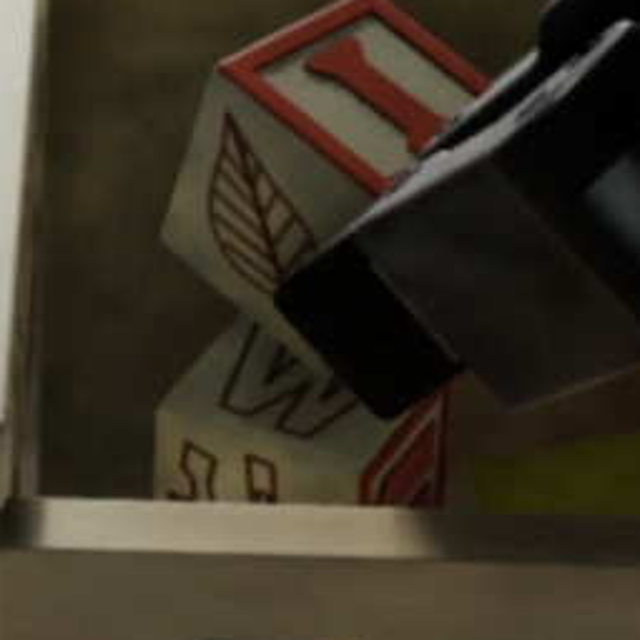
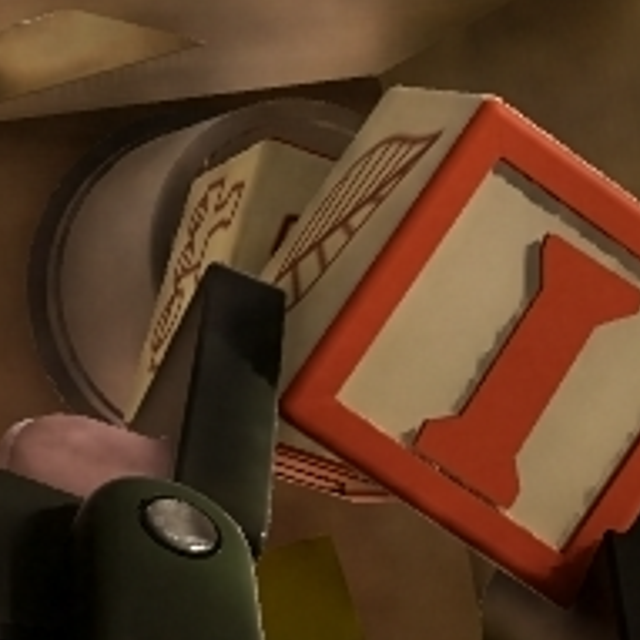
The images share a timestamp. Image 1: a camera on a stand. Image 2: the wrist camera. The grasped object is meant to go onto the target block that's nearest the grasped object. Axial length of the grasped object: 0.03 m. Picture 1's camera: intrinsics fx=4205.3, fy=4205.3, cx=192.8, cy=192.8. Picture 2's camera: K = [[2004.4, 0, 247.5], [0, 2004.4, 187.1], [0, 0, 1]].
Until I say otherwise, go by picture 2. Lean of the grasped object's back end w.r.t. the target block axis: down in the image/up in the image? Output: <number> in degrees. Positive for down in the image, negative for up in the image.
11

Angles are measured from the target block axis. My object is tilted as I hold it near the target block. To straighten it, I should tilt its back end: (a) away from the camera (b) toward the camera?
a

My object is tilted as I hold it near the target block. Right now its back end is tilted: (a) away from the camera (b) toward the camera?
b

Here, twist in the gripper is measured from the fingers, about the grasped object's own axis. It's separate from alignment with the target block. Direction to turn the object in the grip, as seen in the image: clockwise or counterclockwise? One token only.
counterclockwise

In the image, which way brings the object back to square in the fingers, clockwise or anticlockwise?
anticlockwise

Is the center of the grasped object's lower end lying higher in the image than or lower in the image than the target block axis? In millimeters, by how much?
0 mm

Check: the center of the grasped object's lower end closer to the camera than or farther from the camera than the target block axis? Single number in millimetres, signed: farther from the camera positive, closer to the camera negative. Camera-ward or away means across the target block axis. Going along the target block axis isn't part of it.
0

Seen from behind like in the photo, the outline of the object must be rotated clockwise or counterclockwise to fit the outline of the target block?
counterclockwise

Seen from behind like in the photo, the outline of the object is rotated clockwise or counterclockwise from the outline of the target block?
clockwise
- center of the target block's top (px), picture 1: (308, 379)
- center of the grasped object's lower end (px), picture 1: (317, 267)
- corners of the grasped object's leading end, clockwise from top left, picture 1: (155, 240), (310, 157), (476, 293), (324, 383)
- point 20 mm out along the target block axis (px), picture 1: (316, 252)
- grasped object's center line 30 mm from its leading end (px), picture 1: (378, 92)
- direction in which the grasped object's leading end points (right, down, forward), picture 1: [-0.23, 0.73, 0.65]
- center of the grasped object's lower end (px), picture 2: (427, 306)
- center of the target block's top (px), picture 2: (364, 318)
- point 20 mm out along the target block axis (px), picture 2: (438, 301)
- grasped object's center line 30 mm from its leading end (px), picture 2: (531, 358)
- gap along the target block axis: 18 mm
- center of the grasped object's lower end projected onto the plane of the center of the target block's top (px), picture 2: (362, 321)
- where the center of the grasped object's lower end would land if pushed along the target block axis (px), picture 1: (309, 380)
